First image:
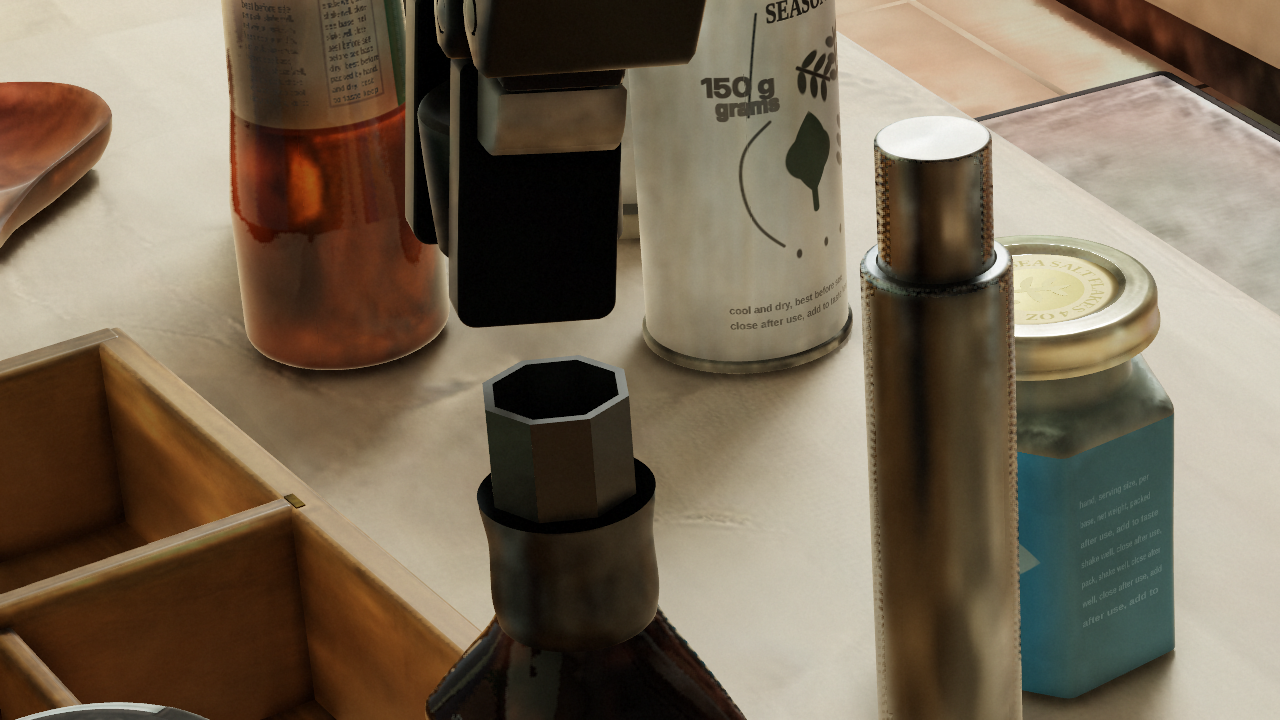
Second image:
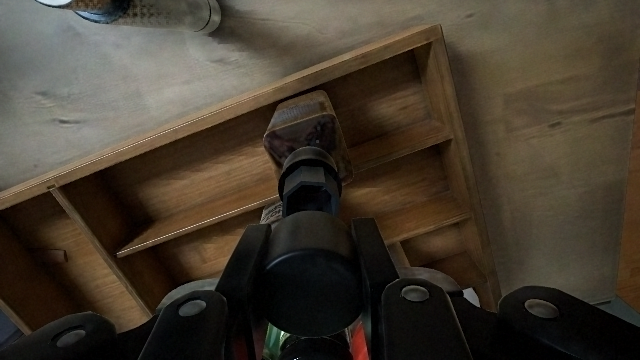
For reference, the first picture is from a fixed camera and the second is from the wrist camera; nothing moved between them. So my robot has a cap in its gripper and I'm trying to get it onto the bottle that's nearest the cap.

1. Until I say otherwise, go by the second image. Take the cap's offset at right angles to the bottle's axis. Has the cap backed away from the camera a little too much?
Yes
